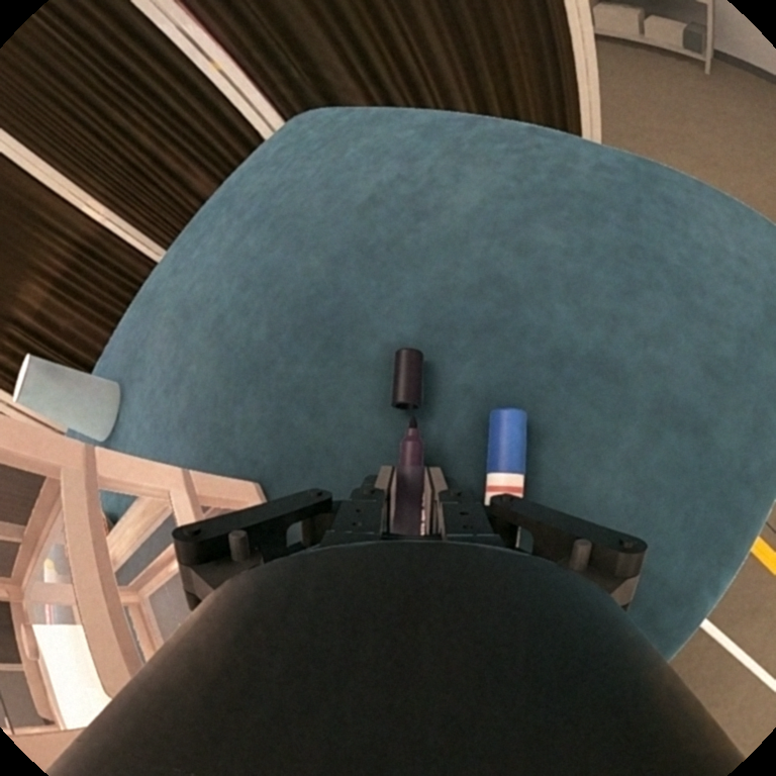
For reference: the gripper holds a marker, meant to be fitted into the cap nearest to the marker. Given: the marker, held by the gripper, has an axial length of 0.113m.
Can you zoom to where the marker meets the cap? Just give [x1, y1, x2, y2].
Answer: [360, 370, 470, 480]
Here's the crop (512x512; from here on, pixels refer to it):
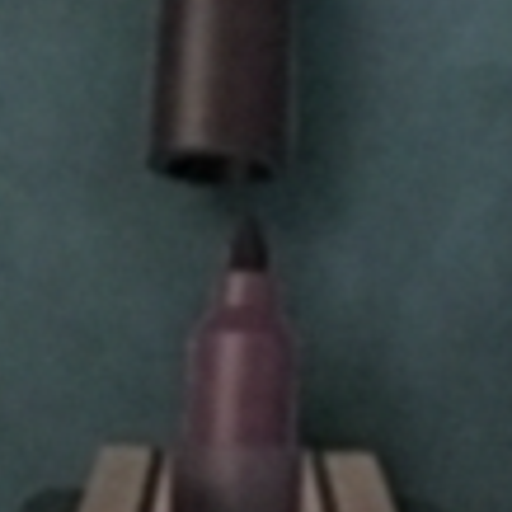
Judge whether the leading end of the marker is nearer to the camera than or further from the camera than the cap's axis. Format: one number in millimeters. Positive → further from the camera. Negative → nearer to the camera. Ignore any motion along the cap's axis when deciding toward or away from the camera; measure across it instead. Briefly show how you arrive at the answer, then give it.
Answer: Leading end at (249, 218), cap at (218, 170)
Gap along the axis ≈ 8.4 mm
Pushed straight in, it lands at (252, 145)
Its miss has a component of 26.4 px nearer to the camera
Scale that way ≈ 2.45 px/mm
Offset = 26.4 / 2.45 = 10.8 mm
Final answer: -10.8
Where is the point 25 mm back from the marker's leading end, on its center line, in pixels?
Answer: (238, 443)
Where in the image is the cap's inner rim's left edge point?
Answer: (164, 167)
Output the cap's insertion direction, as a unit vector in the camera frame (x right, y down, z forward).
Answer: [0.07, -0.94, 0.32]
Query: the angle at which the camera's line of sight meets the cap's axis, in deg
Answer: 74°
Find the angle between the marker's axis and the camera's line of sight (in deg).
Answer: 79°
